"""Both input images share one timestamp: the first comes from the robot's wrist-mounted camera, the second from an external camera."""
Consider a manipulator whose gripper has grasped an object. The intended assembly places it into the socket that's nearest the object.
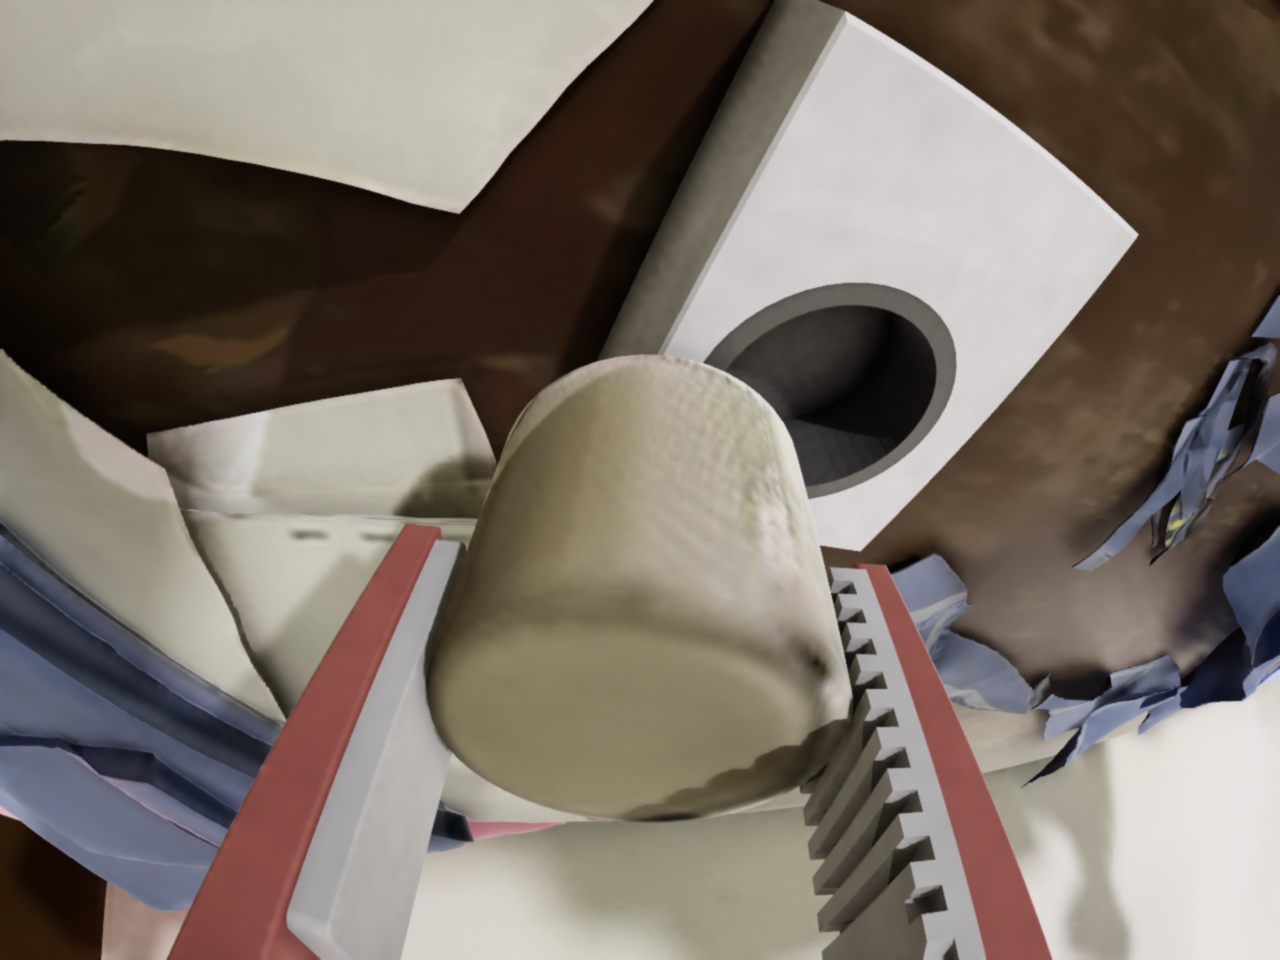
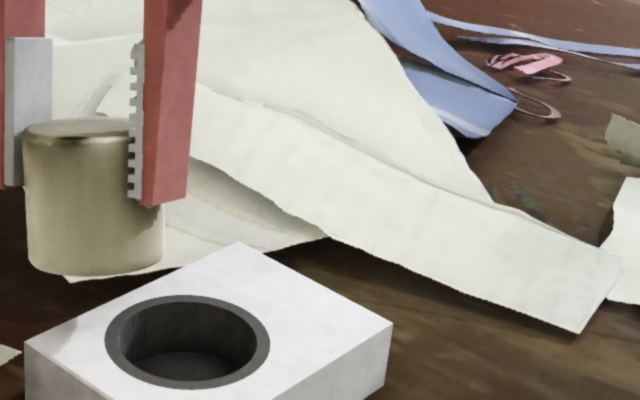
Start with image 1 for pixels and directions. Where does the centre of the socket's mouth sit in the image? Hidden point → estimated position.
x=826, y=407
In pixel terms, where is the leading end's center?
x=649, y=483
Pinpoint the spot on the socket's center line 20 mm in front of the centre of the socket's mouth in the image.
x=869, y=504
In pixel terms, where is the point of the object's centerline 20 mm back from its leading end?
x=643, y=598
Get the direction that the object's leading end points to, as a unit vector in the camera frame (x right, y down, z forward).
[0.04, -0.60, 0.80]
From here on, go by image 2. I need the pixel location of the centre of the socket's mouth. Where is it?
x=188, y=339
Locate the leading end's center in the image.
x=97, y=258
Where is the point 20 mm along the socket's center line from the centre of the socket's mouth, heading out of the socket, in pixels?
x=191, y=278
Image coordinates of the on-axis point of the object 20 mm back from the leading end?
x=95, y=189
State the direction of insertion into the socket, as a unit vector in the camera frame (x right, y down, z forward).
[-0.10, 0.88, 0.46]
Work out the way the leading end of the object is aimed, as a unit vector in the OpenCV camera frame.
[-0.01, 0.97, 0.24]
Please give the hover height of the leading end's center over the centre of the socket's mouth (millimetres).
16.0
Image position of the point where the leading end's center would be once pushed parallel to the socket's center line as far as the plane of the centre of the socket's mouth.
x=97, y=306
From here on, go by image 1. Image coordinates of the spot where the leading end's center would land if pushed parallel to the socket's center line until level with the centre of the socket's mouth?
x=635, y=400
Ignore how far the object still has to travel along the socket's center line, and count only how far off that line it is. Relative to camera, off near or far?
Near
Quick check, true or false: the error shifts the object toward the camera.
True
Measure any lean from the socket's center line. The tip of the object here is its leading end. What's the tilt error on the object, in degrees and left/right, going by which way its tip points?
5° right
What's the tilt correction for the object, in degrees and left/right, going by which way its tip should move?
5° left
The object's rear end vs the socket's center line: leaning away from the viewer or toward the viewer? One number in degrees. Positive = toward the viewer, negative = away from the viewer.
14
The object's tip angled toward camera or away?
away
